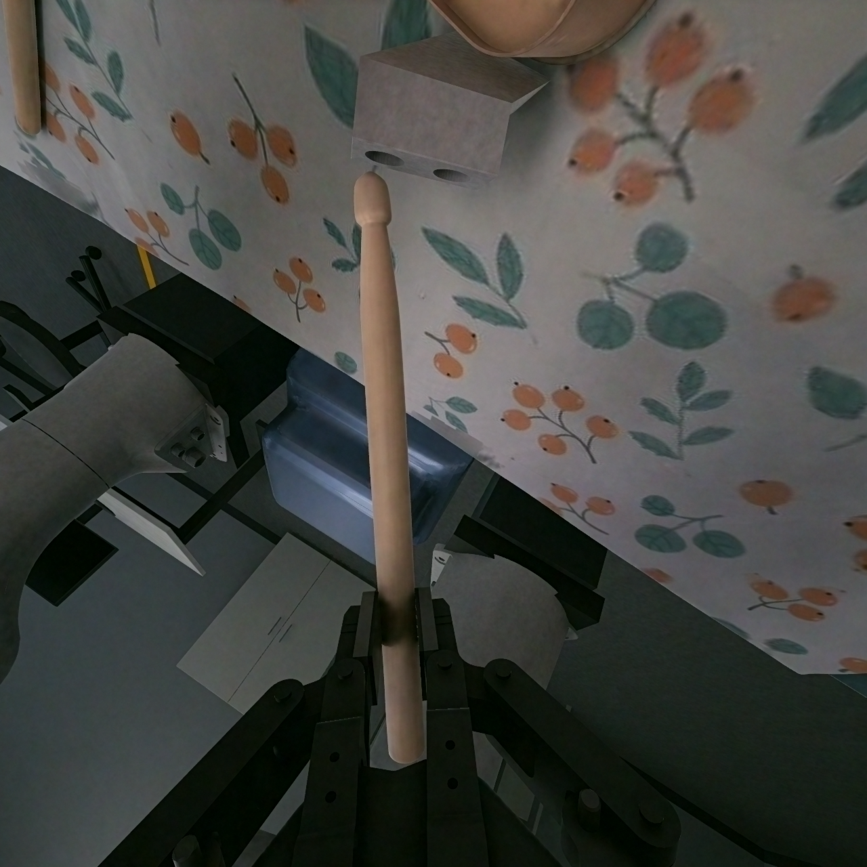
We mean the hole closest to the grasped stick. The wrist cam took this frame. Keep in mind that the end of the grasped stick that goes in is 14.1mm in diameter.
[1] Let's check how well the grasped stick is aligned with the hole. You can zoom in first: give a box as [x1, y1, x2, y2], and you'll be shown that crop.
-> [230, 140, 470, 380]
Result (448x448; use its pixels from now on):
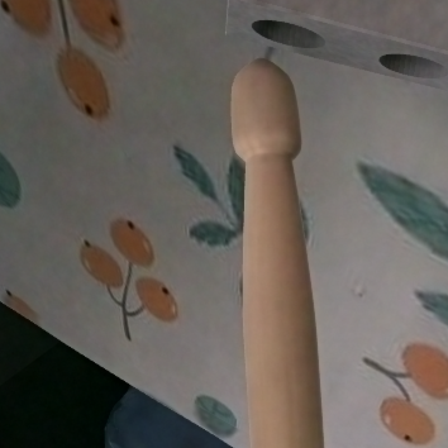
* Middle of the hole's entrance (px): (288, 34)
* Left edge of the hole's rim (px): (250, 25)
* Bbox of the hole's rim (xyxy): [251, 20, 325, 48]
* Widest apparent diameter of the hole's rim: 76 px
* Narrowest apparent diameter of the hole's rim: 22 px
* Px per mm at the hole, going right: 5.1
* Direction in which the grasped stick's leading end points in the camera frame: [-0.05, -0.99, -0.11]
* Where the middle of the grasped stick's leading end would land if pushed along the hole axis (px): (264, 29)
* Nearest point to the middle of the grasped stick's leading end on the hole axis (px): (285, 66)

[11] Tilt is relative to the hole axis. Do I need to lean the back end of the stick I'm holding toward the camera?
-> No.

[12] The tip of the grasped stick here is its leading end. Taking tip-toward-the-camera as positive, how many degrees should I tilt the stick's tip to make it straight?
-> 13 degrees

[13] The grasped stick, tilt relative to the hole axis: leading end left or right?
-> Left

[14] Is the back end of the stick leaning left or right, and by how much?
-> Right, 10°

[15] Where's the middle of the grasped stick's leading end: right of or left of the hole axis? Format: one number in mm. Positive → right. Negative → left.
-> -4.8

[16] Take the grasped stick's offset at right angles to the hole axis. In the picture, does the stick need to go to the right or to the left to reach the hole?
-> It needs to go to the right.
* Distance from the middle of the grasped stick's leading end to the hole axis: 4.8 mm
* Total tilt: 17 degrees
